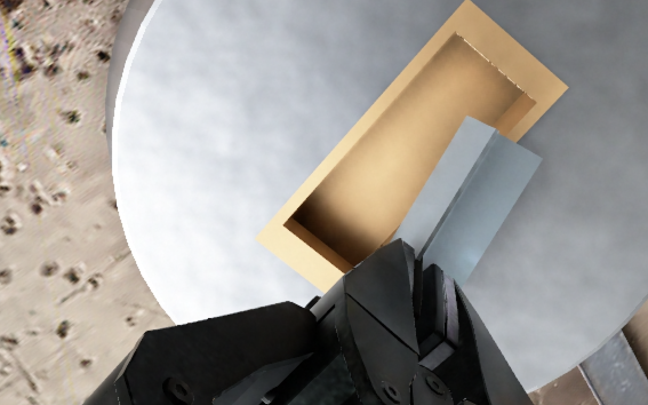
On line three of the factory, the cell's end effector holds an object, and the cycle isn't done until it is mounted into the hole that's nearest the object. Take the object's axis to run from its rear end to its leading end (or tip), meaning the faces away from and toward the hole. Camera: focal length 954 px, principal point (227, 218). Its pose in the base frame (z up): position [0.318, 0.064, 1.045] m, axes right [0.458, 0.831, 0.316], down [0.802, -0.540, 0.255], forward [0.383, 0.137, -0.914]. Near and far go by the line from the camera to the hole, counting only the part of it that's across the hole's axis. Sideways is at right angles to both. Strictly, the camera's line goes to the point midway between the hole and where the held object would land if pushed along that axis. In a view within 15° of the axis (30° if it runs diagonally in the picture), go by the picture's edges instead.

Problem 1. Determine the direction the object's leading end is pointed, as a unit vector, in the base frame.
[0.15, 0.22, -0.96]
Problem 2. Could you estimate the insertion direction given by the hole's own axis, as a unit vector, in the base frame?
[0.11, 0.34, -0.93]
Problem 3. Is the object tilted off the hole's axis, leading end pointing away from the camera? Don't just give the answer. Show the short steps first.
Leading end at (439, 242)
10 mm back along its center line: (453, 257)
If it were straight, that would be at (448, 261)
The difference has a component of 2.1 px towards the camera
At about 5.0 px/mm, that's 2.1 / 5.0 = 0.4 mm
Its rear end leans asin(0.4 / 10) = 2° that way, so its leading end points away from the camera
Answer: yes
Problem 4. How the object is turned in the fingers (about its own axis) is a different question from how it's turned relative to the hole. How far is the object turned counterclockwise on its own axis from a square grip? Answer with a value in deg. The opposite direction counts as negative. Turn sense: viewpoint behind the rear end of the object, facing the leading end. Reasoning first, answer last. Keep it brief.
Across its leading end, its midline runs from (376, 343) to (504, 136)
Square in the fingers, that would run from (359, 332) to (521, 148)
So it's rolled about 10° counterclockwise
Answer: +10
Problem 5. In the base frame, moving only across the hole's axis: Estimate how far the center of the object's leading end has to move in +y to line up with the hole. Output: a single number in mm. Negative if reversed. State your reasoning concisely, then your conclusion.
Move right ≈ 0.9 mm, along [-0.02, 0.94, 0.34]
Move away from the camera ≈ -12.0 mm, along [0.99, -0.02, 0.11]
y: 0.9 × 0.94 + -12.0 × -0.02 = 1.1 mm
Answer: +1.1
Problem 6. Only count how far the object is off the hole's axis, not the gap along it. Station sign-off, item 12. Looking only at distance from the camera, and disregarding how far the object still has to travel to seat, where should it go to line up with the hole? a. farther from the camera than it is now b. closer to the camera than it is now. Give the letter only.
b
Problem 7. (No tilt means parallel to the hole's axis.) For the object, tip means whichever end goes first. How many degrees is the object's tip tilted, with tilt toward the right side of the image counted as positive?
-7°
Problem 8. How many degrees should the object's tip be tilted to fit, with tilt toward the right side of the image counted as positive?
7°
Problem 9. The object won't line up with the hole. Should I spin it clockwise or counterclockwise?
Spin it 10° clockwise.
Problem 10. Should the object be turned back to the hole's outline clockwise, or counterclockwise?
clockwise
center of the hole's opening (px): (406, 165)
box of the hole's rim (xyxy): [282, 31, 537, 287]
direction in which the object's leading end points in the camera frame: [-0.05, -0.24, 0.97]
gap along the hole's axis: 15.4 mm
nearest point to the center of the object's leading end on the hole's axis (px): (417, 188)
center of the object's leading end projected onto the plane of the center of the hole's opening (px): (426, 216)
